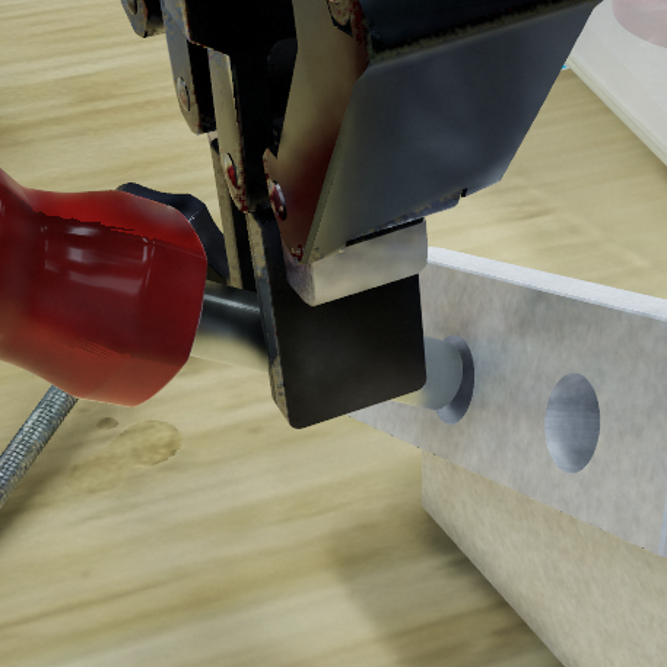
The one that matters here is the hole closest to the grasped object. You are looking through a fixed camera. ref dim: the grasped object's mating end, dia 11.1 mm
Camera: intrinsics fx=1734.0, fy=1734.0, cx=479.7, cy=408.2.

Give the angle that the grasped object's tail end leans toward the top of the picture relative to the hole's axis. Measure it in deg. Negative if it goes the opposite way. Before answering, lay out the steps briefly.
Leading end at (442, 376)
50 mm back along its center line: (164, 309)
If it were straight, that would be at (139, 360)
The difference has a component of 51.7 px toward the top of the picture
At about 7.02 px/mm, that's 51.7 / 7.02 = 7.4 mm
Its tail end leans asin(7.4 / 50) = 9° that way, so its leading end points toward the bottom of the picture
Answer: 9

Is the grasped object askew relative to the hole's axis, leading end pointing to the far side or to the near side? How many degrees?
far side, 8°

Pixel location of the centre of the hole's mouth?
(452, 379)

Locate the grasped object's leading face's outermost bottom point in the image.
(436, 410)

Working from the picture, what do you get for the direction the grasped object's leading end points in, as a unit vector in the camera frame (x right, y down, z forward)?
[0.77, 0.18, 0.61]

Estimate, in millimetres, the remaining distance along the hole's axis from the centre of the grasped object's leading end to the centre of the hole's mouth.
2.1 mm

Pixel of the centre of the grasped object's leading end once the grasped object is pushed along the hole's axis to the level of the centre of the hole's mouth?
(454, 376)

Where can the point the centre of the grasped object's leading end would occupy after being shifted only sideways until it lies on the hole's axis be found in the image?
(440, 379)

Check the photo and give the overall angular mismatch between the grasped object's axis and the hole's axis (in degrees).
11°
